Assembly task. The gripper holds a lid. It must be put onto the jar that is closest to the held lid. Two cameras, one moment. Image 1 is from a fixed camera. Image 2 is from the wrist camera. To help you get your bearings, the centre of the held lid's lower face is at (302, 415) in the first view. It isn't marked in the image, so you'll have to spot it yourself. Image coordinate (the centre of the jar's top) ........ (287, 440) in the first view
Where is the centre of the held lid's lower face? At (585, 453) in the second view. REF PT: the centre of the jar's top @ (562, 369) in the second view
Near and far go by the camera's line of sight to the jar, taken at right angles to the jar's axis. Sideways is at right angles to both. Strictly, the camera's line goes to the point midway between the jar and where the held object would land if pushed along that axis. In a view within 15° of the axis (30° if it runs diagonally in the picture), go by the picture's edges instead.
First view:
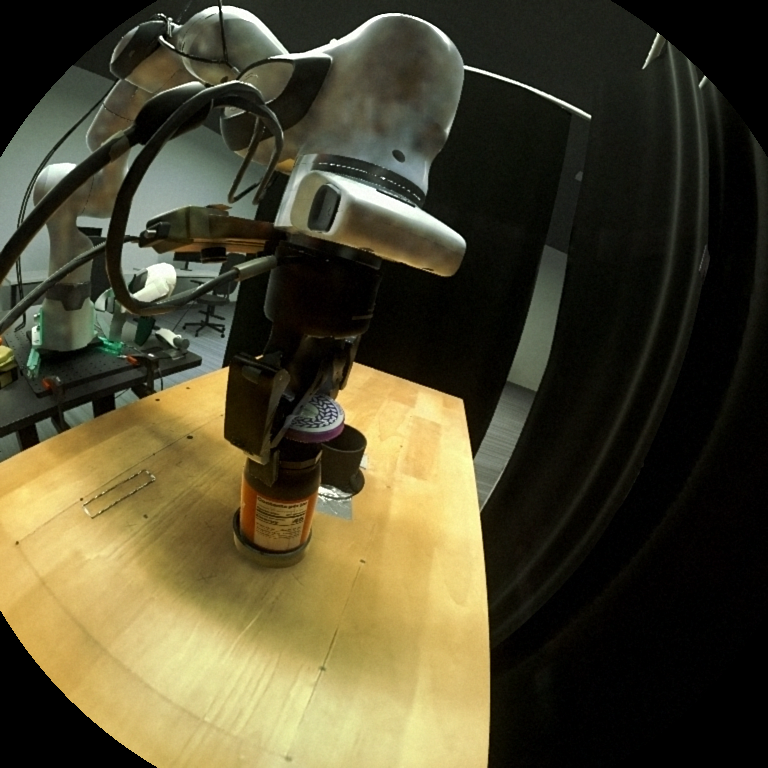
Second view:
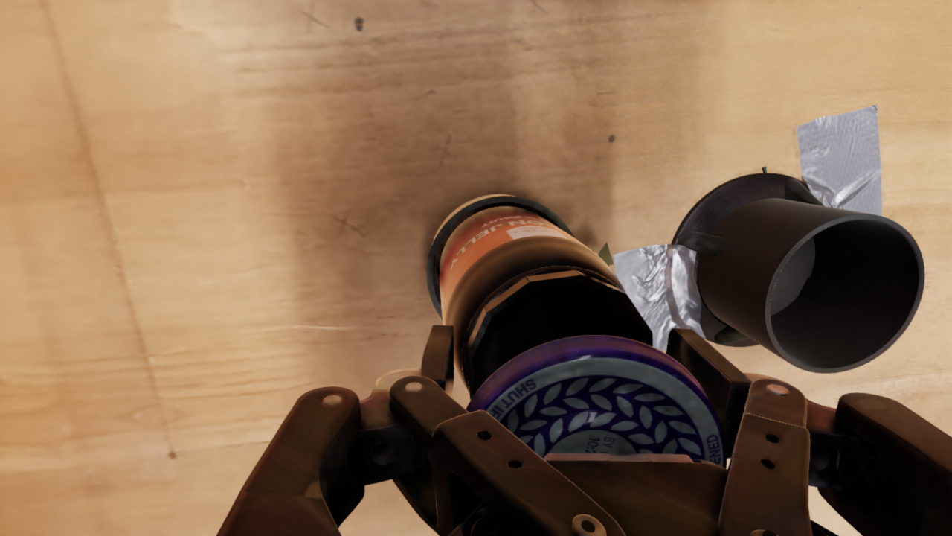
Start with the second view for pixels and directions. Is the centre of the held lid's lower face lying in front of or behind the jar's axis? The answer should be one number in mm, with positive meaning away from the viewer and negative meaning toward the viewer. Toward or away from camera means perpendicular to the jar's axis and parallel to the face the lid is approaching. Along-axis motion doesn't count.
8.0
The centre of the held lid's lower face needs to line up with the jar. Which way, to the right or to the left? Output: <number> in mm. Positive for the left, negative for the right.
-5.9
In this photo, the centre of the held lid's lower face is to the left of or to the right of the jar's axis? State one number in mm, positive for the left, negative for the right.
5.9
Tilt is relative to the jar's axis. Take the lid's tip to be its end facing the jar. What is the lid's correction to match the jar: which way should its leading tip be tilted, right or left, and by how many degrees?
Left, 6 degrees
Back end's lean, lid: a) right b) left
b
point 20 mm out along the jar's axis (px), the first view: (291, 420)
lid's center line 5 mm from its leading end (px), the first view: (303, 410)
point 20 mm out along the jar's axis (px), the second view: (582, 401)
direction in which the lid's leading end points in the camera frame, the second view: [0.00, -0.28, 0.96]
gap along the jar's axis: 28.6 mm
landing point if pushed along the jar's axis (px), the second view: (556, 397)
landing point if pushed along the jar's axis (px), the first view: (296, 445)
